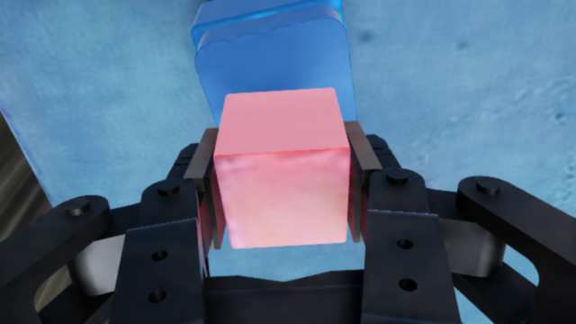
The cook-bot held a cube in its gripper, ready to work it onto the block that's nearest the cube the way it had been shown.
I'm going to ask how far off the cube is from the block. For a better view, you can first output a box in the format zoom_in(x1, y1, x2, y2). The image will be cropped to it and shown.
zoom_in(90, 0, 380, 290)
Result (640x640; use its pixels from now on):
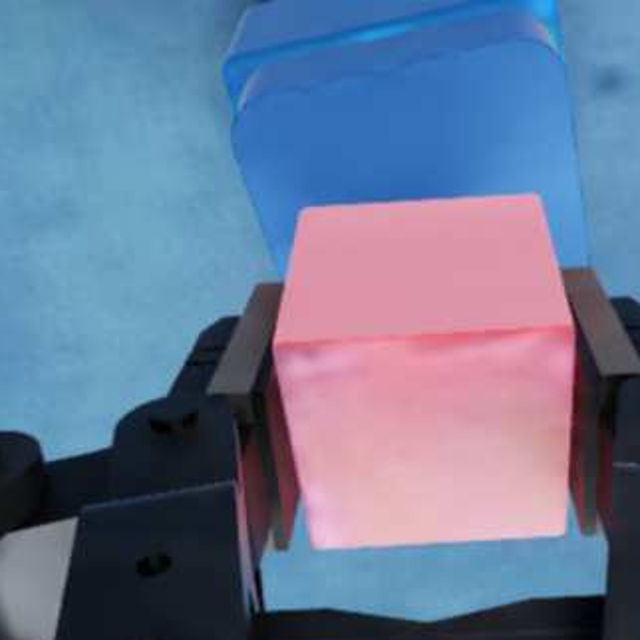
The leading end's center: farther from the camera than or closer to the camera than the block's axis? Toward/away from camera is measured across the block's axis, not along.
closer
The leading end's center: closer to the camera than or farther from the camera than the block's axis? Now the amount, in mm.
closer, 3.4 mm
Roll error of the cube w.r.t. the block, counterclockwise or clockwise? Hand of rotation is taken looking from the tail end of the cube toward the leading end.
clockwise
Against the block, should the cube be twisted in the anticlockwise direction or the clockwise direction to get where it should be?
anticlockwise
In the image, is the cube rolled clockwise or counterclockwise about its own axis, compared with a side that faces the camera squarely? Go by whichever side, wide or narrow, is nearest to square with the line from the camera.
counterclockwise
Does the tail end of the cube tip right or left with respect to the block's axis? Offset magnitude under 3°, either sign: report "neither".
neither
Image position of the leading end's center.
(426, 299)
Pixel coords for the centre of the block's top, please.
(424, 222)
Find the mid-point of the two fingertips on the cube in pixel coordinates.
(428, 350)
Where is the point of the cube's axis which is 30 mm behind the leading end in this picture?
(430, 422)
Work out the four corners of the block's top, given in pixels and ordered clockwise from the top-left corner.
(214, 104), (564, 26), (598, 320), (314, 376)
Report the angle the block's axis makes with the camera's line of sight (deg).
28°
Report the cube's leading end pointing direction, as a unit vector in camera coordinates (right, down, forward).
[-0.03, -0.59, 0.81]
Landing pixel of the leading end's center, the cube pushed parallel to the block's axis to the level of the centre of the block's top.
(419, 206)
